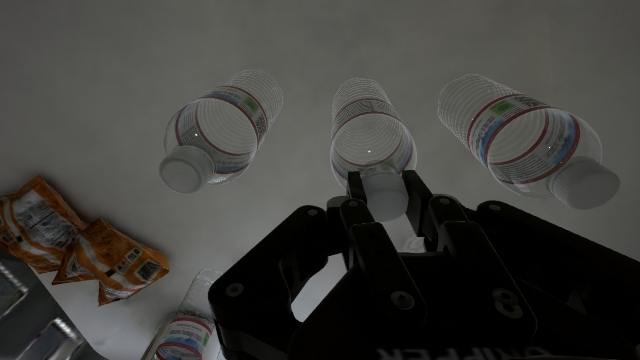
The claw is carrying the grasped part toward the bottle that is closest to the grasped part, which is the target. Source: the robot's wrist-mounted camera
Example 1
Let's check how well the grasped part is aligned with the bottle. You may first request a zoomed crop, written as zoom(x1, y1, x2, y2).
zoom(320, 130, 420, 230)
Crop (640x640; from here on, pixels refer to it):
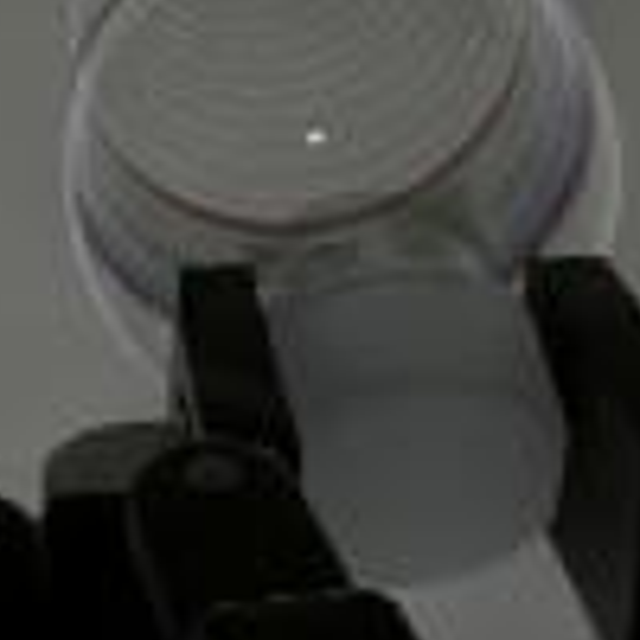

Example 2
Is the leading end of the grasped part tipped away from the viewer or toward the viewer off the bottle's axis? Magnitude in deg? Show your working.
Leading end at (384, 375)
10 mm back along its center line: (402, 451)
If it were straight, that would be at (400, 437)
The difference has a component of 15.5 px away from the viewer
At about 9.31 px/mm, that's 15.5 / 9.31 = 1.7 mm
Its tail end leans asin(1.7 / 10) = 10° that way, so its leading end points toward the viewer
Answer: 10° toward

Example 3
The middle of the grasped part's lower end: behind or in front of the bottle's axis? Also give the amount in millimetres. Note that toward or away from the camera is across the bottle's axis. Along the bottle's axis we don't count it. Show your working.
Leading end at (384, 375), bottle at (371, 327)
Gap along the axis ≈ 16.3 mm
Pushed straight on, it lands at (361, 288)
Its miss has a component of 39.9 px toward the viewer
Scale that way ≈ 8.48 px/mm
Offset = 39.9 / 8.48 = 4.7 mm
Answer: 4.7 mm in front

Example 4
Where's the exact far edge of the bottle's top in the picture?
(400, 443)

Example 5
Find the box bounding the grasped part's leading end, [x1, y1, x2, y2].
[231, 256, 540, 482]

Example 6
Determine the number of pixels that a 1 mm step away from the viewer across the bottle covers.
8.4

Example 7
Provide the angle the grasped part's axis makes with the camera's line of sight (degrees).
43
